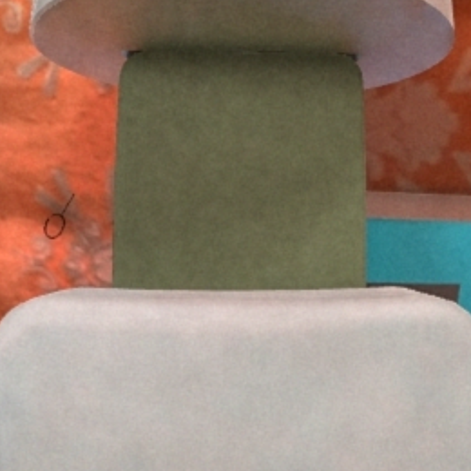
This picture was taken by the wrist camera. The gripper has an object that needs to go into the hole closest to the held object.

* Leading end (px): (241, 53)
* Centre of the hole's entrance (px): (241, 55)
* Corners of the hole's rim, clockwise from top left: (119, 50), (364, 53), (357, 62), (125, 58)
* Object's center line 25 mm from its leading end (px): (240, 135)
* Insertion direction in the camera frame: [0.01, -0.99, 0.16]
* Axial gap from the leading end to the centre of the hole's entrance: 0.2 mm
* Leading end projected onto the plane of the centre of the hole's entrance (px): (241, 52)
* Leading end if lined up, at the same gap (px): (241, 56)
